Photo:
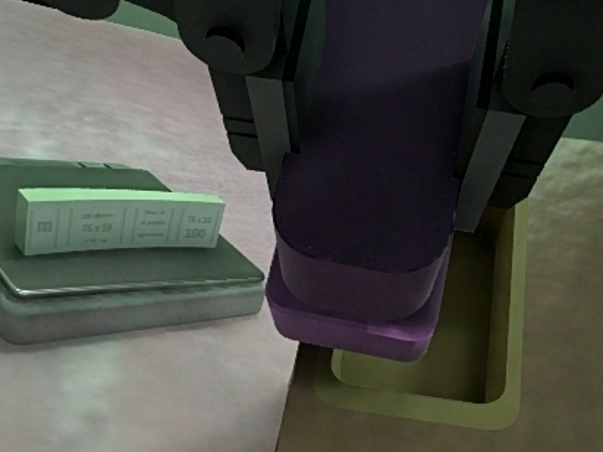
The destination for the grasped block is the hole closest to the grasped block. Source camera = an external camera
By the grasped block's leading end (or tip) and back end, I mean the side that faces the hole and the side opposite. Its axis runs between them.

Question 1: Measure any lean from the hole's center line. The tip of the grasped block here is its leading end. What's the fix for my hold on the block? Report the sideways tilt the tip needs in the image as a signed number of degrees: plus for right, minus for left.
2°
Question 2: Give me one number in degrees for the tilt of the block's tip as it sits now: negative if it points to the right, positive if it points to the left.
+2°
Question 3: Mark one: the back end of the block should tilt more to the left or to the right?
left
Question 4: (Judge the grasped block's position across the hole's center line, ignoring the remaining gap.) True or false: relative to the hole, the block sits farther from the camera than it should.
True
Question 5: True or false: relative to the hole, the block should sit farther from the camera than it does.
False
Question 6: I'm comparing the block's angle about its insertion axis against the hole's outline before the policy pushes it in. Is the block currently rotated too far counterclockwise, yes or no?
No.
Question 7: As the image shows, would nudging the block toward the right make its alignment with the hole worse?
No
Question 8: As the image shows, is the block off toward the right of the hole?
No
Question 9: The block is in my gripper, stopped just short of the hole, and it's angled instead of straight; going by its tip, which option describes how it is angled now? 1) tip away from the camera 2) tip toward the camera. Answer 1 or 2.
1
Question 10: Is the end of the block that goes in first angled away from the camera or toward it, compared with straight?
away
